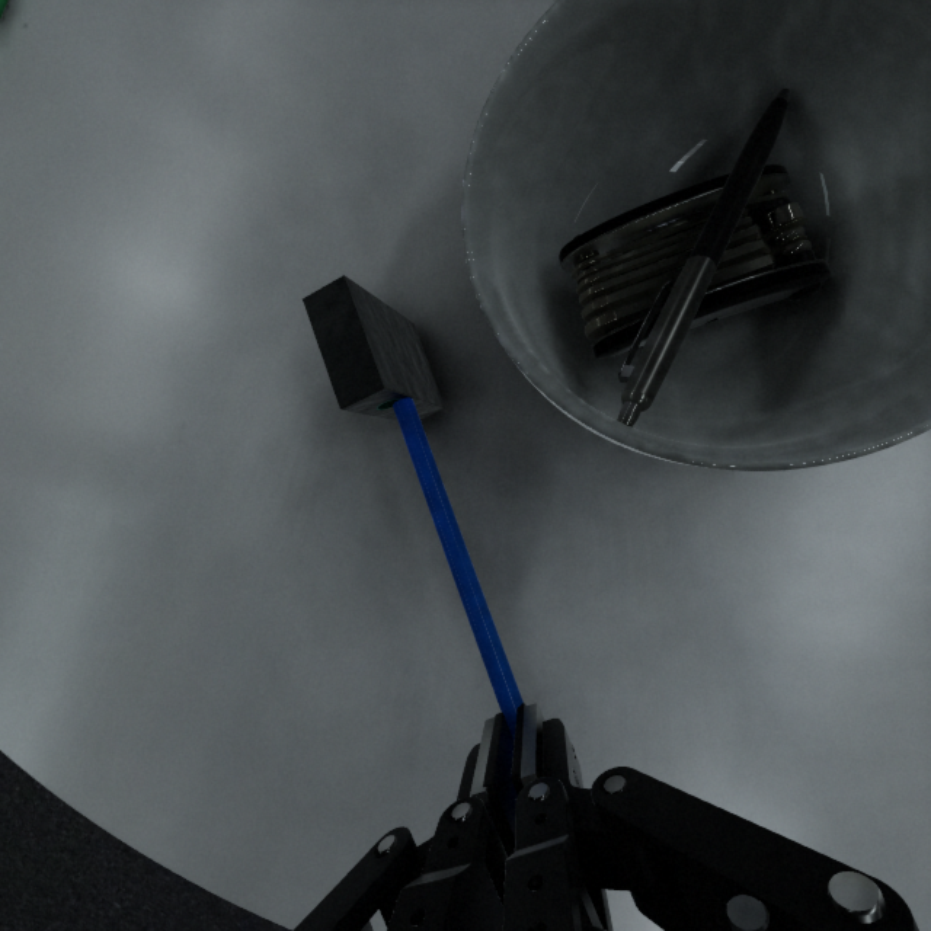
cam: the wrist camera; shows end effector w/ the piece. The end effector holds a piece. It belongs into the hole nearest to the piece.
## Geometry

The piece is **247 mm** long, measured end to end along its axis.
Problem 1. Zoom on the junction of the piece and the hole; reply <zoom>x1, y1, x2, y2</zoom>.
<zoom>310, 340, 460, 490</zoom>
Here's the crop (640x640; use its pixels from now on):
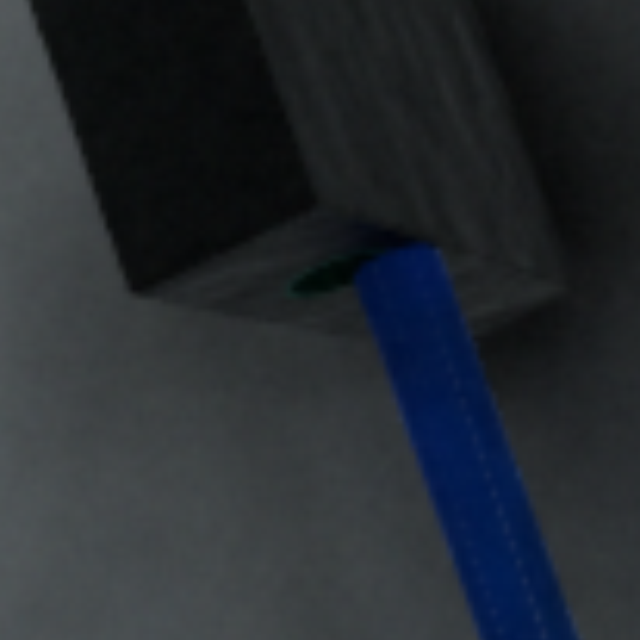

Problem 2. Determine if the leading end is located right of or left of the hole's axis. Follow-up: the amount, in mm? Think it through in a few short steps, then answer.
Leading end at (397, 266), hole at (339, 274)
Gap along the axis ≈ 0.8 mm
Pushed straight in, it lands at (393, 257)
Its miss has a component of 56.4 px right
Scale that way ≈ 11.39 px/mm
Offset = 56.4 / 11.39 = 5.0 mm
So: 5.0 mm right
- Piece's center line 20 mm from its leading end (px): (472, 472)
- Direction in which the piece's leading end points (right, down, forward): [-0.35, -0.92, 0.19]
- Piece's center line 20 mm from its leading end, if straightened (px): (472, 476)
